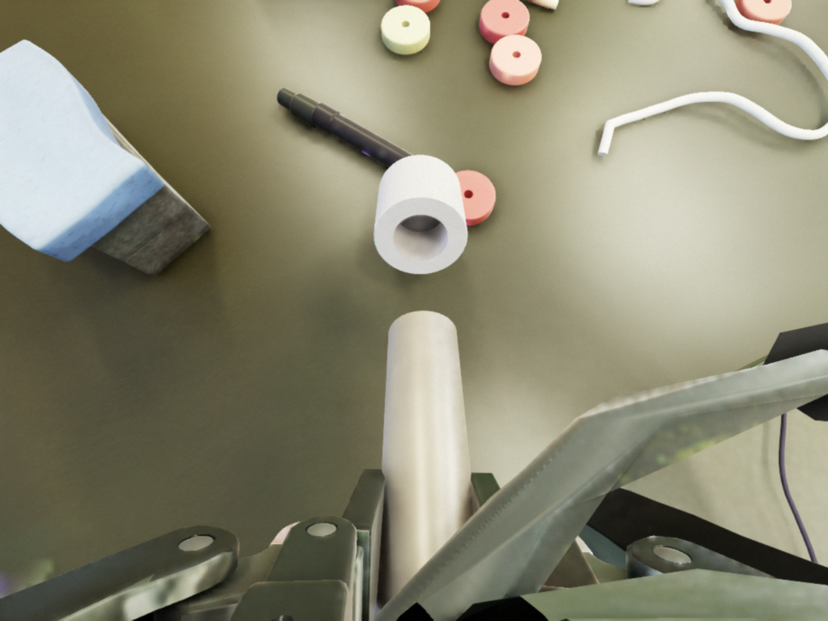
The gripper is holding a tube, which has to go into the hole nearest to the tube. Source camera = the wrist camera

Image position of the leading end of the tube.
(422, 333)

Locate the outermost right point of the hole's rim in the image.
(448, 238)

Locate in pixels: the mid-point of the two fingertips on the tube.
(427, 508)

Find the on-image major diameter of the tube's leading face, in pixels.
68

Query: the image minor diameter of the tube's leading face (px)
44

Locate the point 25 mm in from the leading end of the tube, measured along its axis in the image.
(424, 393)

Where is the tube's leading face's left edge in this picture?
(388, 334)

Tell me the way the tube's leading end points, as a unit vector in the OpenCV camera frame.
[0.00, -0.72, 0.69]

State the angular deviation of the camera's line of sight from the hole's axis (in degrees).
35

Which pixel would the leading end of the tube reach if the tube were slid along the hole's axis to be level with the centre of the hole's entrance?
(420, 223)

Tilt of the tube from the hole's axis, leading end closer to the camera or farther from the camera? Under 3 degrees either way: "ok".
ok

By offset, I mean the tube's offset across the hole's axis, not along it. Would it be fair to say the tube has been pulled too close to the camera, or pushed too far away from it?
pulled
